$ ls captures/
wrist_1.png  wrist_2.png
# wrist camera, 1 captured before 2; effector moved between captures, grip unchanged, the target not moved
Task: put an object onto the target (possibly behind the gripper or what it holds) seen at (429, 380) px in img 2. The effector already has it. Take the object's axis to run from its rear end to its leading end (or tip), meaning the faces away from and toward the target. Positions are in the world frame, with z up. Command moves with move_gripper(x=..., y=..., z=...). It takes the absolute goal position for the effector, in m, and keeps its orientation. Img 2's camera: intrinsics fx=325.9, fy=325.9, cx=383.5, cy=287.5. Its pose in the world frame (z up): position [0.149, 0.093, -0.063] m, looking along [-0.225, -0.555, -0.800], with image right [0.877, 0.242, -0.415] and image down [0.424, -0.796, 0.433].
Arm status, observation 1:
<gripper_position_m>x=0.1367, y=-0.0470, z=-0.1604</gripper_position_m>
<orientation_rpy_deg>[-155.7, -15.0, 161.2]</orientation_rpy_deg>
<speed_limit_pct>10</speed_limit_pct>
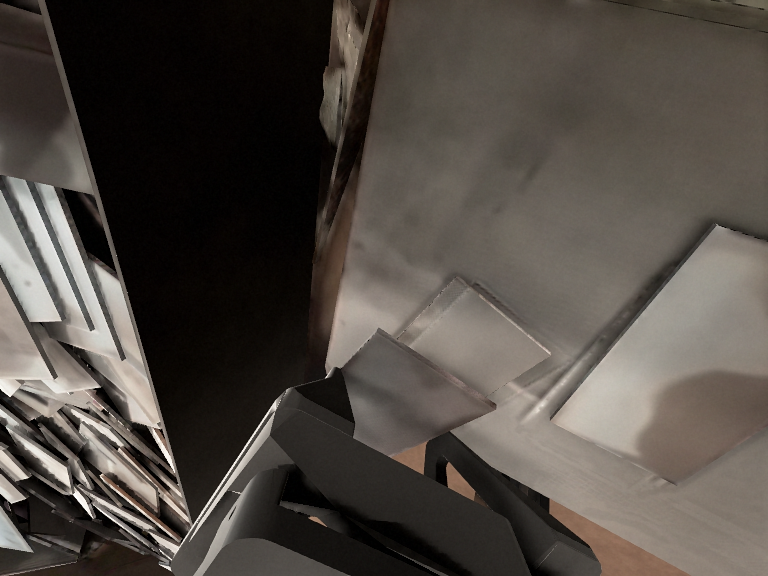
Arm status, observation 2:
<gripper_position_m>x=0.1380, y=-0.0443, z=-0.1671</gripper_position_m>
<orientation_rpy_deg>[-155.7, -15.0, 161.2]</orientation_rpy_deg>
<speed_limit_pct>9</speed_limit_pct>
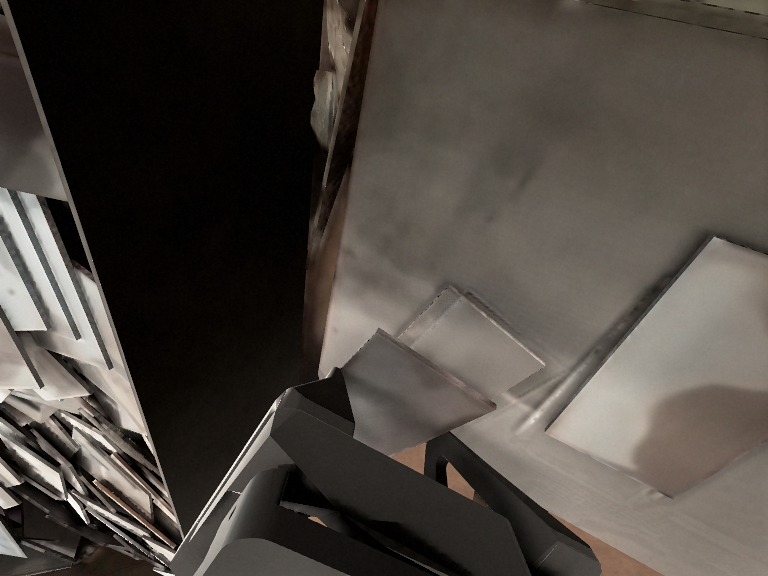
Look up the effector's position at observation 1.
x=0.1367, y=-0.0470, z=-0.1604

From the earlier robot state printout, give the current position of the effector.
x=0.1380, y=-0.0443, z=-0.1671

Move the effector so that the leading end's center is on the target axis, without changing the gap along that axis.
move_gripper(x=0.1565, y=-0.0399, z=-0.1671)
